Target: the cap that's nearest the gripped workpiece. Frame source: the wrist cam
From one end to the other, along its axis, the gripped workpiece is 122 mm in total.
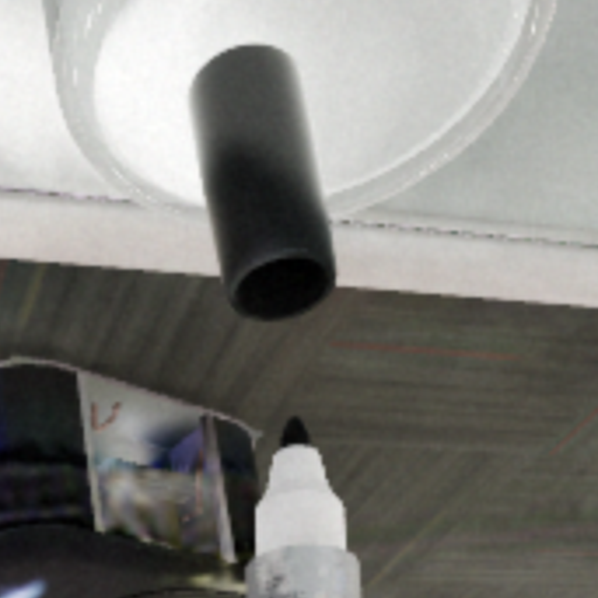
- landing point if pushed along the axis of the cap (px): (277, 329)
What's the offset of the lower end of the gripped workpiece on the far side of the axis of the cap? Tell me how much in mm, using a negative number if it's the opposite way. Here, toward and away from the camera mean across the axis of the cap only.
9.6
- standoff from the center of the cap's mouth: 15.7 mm
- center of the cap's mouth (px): (281, 288)
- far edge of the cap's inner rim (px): (286, 315)
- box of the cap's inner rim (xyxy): [235, 256, 328, 317]
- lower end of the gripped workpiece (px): (294, 418)
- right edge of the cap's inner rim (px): (328, 276)
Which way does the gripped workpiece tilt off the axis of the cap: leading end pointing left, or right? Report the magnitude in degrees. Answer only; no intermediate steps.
7° right
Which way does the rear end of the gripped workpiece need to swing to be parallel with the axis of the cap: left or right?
right
